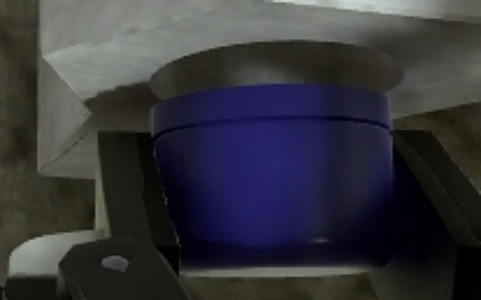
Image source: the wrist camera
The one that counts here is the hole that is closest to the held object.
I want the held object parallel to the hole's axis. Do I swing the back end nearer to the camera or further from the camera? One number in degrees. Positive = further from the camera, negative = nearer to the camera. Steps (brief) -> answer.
If it were straight, the held object would be seen about 74° from end-on
It's seen about 79° from end-on
Its back end leans 79 - 74 = 5° further from the camera, so its leading end points nearer to the camera
=> -5
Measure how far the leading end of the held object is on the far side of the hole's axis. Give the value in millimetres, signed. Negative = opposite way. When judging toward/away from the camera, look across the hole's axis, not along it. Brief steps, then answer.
Leading end at (268, 107), hole at (274, 81)
Gap along the axis ≈ 3.1 mm
Pushed straight in, it lands at (267, 86)
Its miss has a component of 4.1 px further from the camera
Scale that way ≈ 2.18 px/mm
Offset = 4.1 / 2.18 = 1.9 mm
=> 1.9
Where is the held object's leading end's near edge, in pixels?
(266, 84)
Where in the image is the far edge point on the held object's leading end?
(269, 127)
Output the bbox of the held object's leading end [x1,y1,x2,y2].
[150, 83, 389, 128]
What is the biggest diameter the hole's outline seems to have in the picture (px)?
255 px
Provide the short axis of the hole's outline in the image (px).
74 px
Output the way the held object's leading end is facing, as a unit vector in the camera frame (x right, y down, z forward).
[-0.01, -0.98, 0.19]
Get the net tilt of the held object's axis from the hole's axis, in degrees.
5 deg
